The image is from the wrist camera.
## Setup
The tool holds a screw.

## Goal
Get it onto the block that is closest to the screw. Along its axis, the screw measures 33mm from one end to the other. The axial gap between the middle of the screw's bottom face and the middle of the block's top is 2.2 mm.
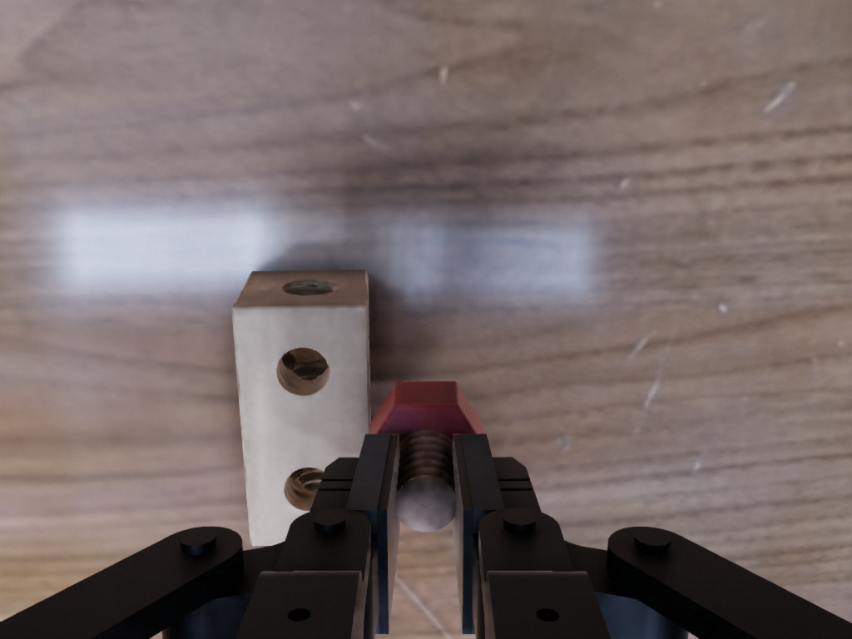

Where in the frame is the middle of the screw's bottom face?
(426, 424)
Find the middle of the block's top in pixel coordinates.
(306, 432)
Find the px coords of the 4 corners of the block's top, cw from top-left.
(230, 306), (368, 304), (373, 543), (249, 548)
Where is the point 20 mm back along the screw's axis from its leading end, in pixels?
(426, 471)
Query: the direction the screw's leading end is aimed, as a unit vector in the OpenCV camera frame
[0.00, -0.35, 0.94]
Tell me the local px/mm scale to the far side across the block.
3.9
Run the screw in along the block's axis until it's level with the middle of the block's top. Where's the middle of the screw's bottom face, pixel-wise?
(425, 420)
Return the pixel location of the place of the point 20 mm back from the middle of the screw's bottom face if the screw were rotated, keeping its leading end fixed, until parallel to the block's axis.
(433, 469)
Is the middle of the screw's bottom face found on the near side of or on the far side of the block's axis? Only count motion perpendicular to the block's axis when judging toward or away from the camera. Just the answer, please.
near side
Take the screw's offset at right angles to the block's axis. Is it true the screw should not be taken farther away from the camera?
No
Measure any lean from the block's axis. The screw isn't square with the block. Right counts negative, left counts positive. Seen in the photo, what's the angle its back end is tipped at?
4°
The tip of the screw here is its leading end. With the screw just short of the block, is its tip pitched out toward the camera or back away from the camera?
Out toward the camera
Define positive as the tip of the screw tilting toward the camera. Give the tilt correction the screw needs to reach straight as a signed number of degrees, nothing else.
-2
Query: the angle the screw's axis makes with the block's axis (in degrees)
5°
